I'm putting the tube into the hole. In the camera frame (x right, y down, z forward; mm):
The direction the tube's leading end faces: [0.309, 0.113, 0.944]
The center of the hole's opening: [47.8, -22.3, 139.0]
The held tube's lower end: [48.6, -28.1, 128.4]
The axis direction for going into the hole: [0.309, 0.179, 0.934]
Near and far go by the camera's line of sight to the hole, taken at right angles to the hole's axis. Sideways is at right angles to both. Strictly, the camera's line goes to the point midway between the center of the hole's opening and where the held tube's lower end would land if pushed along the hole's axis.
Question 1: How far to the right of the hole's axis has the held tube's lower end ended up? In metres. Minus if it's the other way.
0.0038
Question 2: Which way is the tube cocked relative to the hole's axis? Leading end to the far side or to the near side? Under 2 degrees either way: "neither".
Far side
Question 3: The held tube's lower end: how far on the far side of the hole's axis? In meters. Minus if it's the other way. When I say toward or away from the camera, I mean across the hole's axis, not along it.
0.0042
